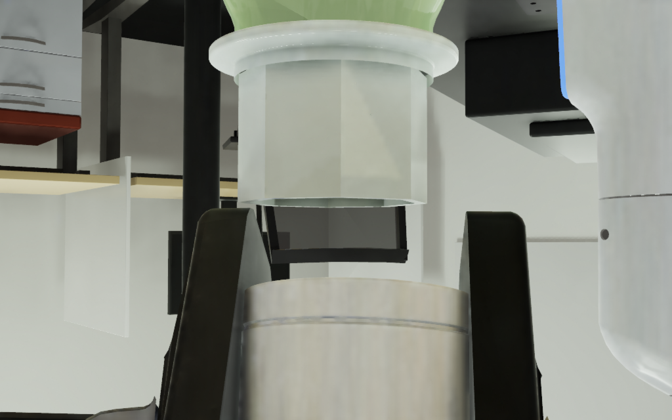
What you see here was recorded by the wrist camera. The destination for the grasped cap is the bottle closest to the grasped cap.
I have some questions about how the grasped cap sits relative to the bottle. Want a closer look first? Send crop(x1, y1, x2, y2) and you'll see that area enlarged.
crop(160, 30, 550, 420)
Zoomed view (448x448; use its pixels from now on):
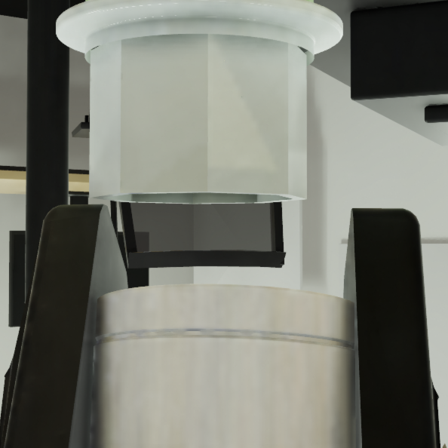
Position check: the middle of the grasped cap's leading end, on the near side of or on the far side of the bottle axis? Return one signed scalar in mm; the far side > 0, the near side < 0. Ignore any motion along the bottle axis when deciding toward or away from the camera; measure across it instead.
-0.5
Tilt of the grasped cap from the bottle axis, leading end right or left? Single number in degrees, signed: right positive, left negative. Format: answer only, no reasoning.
+1
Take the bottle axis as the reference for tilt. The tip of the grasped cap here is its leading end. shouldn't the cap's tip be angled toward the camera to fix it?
yes
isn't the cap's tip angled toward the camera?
no
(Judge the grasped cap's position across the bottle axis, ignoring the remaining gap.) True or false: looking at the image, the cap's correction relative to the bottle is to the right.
False
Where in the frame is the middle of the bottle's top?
[198, 198]
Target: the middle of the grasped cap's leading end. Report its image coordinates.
[228, 305]
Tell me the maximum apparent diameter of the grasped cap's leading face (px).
267 px
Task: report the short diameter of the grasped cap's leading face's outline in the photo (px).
44 px
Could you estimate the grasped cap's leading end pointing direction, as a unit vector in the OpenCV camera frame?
[0.03, -0.96, 0.27]
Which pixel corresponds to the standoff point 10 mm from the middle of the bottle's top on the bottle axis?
[198, 287]
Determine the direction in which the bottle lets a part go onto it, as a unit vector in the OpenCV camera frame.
[0.00, -1.00, 0.04]
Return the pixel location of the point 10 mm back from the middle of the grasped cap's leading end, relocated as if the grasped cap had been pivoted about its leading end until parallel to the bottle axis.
[228, 395]
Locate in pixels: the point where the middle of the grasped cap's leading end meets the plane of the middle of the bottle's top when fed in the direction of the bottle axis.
[228, 198]
